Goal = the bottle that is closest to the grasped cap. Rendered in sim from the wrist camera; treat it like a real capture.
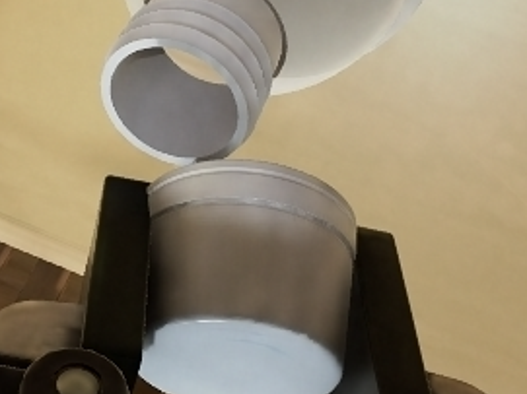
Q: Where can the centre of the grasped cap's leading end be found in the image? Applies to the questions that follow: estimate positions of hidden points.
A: x=246, y=219
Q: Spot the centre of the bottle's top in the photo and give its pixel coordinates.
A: x=173, y=104
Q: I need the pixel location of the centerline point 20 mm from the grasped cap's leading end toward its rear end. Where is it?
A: x=236, y=347
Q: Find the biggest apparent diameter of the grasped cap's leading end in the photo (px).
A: 219 px
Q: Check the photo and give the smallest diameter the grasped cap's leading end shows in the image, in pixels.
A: 115 px
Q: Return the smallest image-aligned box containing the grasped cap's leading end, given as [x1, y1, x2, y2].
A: [138, 157, 355, 273]
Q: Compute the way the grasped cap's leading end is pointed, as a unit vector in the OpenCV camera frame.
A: [0.10, -0.72, 0.68]
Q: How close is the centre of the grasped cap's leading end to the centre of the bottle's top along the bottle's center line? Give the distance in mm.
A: 12.8 mm
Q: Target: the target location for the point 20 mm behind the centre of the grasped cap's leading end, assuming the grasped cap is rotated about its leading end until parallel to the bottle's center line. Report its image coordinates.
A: x=204, y=319
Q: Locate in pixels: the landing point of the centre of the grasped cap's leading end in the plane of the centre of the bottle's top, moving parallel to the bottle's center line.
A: x=268, y=166
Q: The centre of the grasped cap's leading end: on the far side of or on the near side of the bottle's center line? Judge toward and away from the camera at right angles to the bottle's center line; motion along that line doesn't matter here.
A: Far side
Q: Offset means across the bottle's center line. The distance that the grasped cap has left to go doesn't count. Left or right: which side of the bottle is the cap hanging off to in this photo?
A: right
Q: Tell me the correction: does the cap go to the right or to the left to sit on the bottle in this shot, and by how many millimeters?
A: To the left, 18.1 millimeters
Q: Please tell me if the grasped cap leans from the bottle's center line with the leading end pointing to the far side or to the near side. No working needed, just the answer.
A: Near side
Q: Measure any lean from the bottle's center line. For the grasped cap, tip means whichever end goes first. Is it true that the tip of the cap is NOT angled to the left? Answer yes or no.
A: no
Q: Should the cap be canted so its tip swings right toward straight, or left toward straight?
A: Right
